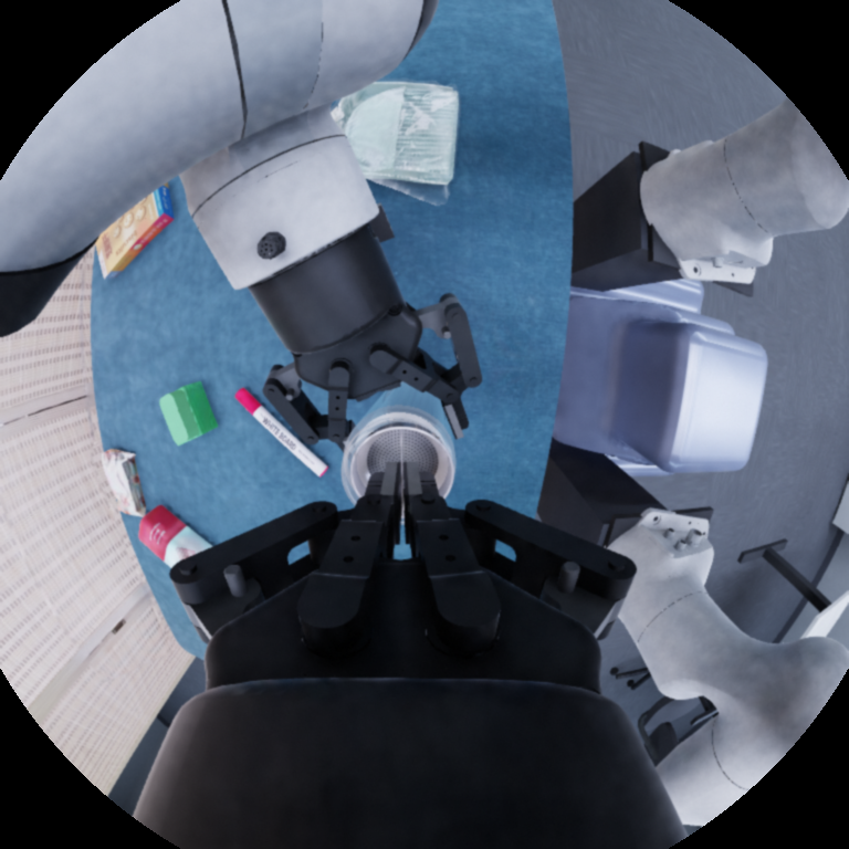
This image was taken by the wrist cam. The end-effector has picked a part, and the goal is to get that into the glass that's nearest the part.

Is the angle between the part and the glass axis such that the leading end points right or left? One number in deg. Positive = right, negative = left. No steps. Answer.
-5

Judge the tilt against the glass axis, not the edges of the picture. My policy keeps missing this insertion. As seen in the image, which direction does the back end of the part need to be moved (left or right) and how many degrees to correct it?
Left, 5 degrees

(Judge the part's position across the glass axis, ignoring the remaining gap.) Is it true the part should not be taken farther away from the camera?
No

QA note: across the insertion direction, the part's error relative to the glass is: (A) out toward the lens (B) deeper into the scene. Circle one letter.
A

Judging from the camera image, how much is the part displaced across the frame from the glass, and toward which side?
2 mm toward the right

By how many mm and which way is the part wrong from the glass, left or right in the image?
2 mm right

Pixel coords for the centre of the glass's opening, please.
(394, 479)

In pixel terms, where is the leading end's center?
(402, 462)

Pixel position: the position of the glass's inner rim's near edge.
(407, 433)

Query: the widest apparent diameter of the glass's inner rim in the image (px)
99 px

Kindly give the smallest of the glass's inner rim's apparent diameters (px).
88 px

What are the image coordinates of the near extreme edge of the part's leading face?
(412, 426)

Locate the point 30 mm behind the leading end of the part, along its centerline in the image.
(401, 492)

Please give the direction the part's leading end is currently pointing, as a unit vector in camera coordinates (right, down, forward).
[-0.04, -0.34, 0.94]

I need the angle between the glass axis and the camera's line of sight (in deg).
26 degrees

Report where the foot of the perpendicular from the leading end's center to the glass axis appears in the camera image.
(393, 483)

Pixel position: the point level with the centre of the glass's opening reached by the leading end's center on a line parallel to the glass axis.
(403, 458)

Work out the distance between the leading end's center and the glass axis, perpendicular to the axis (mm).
14 mm
